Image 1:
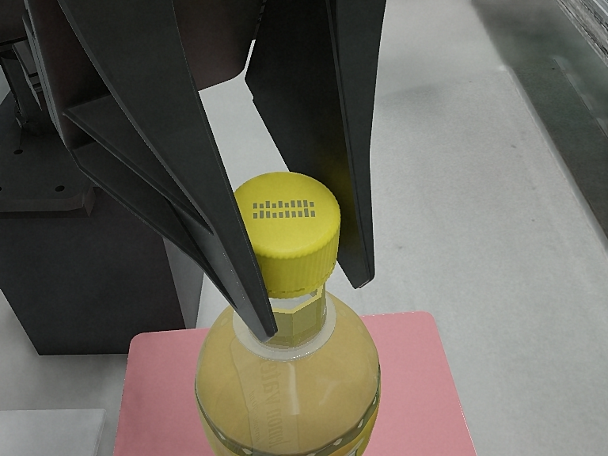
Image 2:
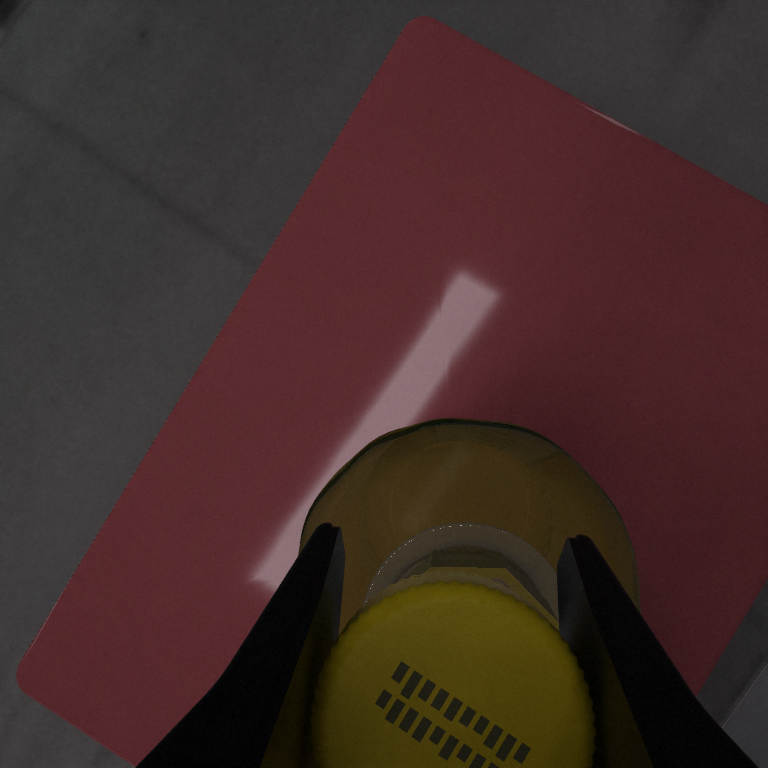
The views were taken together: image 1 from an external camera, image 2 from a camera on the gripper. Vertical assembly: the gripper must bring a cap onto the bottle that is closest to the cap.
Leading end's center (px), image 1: (282, 253)
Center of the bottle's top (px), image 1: (282, 279)
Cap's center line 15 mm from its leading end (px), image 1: (282, 220)
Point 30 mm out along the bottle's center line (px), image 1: (277, 203)
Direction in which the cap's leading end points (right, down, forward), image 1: [-0.03, 0.64, 0.76]
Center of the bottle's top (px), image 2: (467, 658)
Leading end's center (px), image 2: (448, 695)
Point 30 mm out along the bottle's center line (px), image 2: (472, 733)
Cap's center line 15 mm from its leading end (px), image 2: (451, 720)
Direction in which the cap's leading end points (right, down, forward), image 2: [0.05, 0.16, 0.99]
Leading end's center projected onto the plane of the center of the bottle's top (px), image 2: (448, 681)
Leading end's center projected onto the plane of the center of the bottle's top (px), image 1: (283, 268)
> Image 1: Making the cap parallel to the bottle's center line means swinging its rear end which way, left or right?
Left
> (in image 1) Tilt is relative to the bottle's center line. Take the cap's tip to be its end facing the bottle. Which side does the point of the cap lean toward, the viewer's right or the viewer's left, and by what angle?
The viewer's left, 2°
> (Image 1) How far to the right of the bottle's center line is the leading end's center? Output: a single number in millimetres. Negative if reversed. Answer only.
0.5
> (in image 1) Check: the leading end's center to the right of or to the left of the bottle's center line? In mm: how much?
Right, 0.5 mm
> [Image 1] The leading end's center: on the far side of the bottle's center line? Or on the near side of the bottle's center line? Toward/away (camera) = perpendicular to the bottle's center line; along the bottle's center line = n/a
Far side
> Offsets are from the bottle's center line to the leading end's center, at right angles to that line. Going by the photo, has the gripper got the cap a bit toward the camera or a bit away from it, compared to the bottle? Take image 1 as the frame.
A bit away from the camera, 4.1 mm.
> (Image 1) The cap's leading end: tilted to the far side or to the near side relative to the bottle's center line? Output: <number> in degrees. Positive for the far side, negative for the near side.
6
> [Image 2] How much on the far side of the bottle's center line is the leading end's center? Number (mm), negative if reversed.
3.1
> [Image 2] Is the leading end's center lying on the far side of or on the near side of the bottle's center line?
Far side
